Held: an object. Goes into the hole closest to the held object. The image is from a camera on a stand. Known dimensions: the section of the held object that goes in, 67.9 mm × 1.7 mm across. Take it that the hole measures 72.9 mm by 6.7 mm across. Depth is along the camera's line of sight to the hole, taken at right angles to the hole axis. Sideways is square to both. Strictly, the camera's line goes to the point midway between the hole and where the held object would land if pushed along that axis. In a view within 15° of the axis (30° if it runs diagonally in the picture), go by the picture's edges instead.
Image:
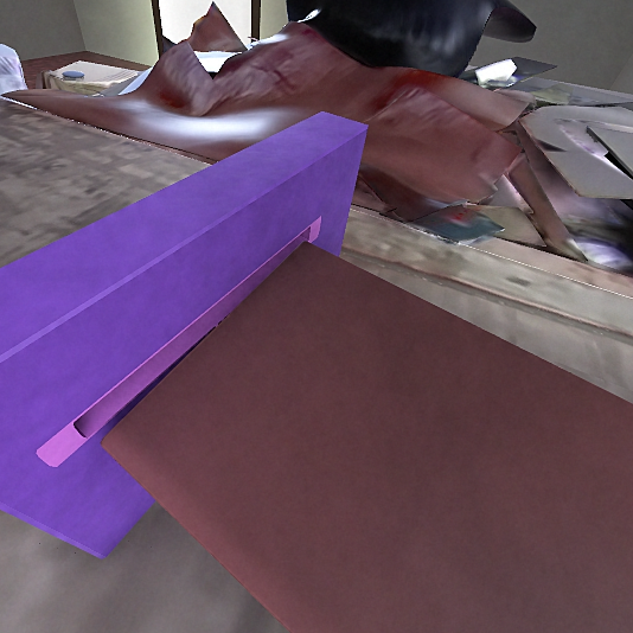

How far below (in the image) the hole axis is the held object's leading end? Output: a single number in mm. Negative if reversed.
1.7
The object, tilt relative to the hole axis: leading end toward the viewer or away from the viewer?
toward
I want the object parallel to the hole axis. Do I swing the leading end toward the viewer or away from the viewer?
away
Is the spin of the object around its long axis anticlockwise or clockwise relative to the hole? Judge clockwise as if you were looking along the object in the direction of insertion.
anticlockwise
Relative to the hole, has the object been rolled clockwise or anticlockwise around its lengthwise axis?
anticlockwise
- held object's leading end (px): [224, 316]
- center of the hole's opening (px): [224, 307]
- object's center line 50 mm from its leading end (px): [433, 453]
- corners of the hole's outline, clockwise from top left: [71, 424], [310, 225], [308, 243], [85, 440]
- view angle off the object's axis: 64°
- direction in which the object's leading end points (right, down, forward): [-0.81, -0.46, 0.35]
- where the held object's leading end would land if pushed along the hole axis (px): [220, 313]
